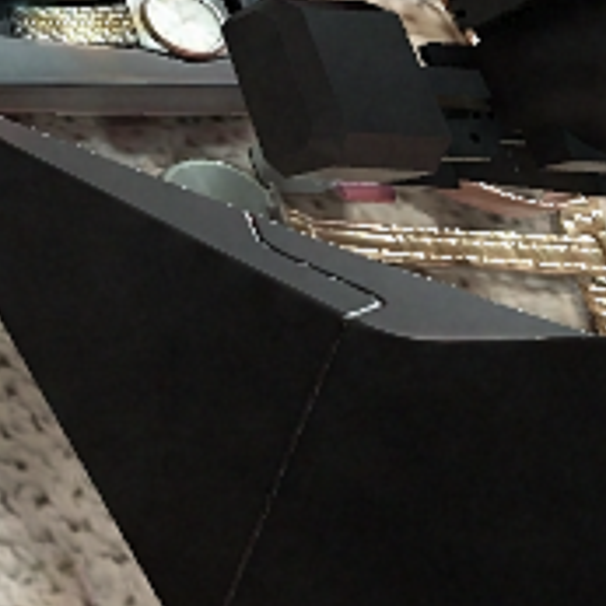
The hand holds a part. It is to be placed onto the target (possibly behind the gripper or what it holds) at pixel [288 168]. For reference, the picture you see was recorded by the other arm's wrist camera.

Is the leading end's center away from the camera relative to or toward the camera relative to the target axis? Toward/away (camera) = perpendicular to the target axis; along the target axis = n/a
Away
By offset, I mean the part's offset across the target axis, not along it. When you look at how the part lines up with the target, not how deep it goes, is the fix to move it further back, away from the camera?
No
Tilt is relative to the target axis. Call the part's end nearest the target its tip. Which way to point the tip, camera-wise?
Away from the camera.
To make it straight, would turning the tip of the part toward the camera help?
No
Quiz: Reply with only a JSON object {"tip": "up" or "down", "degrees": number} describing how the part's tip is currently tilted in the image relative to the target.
{"tip": "down", "degrees": 23}
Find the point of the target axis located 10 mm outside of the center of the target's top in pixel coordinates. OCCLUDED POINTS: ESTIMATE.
x=305, y=161
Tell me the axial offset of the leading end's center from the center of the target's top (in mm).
15 mm
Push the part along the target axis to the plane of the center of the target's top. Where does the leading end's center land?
x=306, y=178
